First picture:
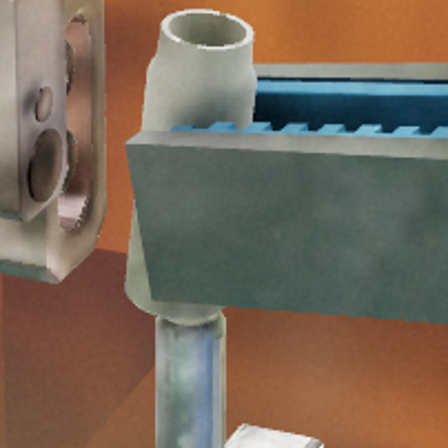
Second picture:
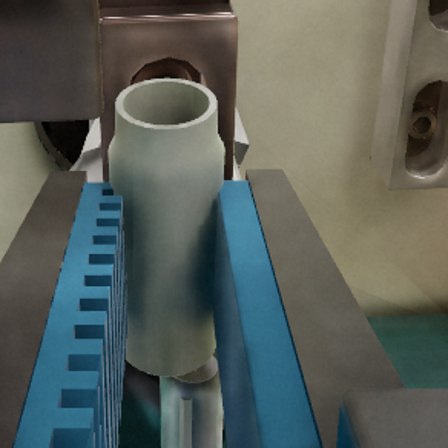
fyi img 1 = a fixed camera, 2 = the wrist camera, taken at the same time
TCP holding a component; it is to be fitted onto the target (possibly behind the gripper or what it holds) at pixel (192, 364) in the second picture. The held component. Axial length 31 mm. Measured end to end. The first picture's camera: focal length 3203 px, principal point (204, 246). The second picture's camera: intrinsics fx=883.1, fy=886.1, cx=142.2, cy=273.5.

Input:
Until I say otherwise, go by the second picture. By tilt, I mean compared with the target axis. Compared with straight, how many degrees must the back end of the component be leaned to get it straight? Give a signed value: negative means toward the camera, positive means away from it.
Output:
+6°
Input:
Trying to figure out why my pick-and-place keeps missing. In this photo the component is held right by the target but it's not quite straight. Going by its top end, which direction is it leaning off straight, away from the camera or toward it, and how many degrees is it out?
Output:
Toward the camera, 6°
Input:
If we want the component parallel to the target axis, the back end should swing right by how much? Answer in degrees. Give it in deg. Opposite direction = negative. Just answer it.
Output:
0
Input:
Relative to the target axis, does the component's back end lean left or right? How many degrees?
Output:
0 degrees
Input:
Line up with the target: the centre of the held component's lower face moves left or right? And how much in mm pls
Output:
Right, 2.9 mm
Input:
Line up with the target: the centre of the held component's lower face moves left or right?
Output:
Right
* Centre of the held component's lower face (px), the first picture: (177, 295)
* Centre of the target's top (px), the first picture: (190, 310)
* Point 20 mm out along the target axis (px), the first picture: (191, 136)
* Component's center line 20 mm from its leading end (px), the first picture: (196, 123)
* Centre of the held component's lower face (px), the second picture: (167, 343)
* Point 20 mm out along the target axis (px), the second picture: (194, 213)
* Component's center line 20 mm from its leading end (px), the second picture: (166, 197)
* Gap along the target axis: 3.1 mm
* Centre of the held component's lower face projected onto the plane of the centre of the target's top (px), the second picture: (167, 364)
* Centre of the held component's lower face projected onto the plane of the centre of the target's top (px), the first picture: (177, 321)
